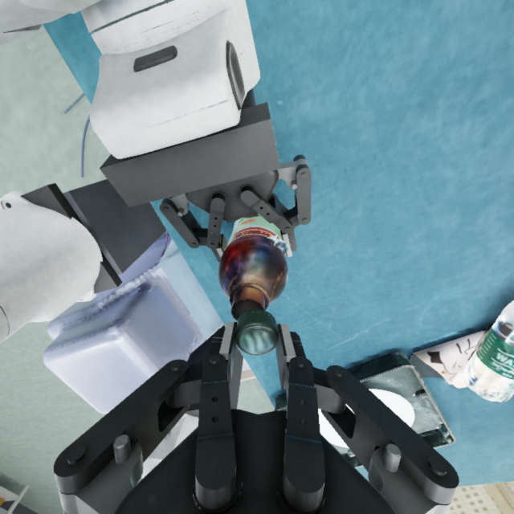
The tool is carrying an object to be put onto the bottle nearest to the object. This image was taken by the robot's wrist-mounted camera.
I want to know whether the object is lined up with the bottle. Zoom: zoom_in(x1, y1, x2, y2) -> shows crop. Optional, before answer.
zoom_in(200, 260, 300, 360)
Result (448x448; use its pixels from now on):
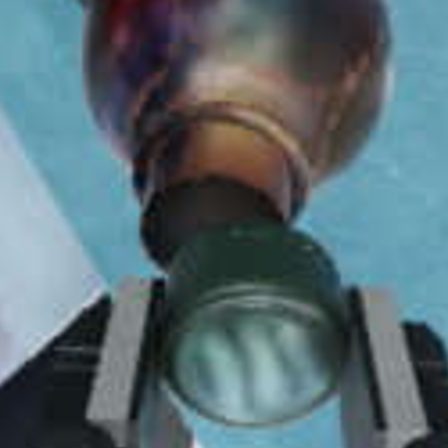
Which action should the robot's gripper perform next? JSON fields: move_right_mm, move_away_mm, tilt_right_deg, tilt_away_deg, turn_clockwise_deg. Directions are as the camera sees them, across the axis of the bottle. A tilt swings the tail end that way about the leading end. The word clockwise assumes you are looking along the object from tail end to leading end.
{"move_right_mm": -7.7, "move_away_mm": -1.5, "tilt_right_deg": -3, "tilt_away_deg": 1, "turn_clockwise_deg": 0}
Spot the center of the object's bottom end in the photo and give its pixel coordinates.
(254, 291)
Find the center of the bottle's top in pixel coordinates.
(213, 233)
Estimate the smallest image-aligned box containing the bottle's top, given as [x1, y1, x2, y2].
[139, 172, 288, 290]
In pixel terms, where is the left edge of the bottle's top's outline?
(138, 224)
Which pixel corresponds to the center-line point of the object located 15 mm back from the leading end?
(253, 361)
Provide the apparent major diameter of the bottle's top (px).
150 px
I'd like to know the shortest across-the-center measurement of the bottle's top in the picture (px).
118 px
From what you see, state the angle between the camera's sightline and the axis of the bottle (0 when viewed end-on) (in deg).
40°
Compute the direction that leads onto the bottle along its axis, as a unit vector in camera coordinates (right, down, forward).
[0.06, -0.46, 0.89]
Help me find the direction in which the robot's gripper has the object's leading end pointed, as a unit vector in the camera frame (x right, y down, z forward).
[0.00, -0.45, 0.89]
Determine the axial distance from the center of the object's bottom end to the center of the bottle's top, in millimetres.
11 mm
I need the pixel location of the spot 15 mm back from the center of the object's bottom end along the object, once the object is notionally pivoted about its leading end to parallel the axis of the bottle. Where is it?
(248, 362)
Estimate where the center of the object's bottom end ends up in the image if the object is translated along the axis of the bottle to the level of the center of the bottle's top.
(257, 245)
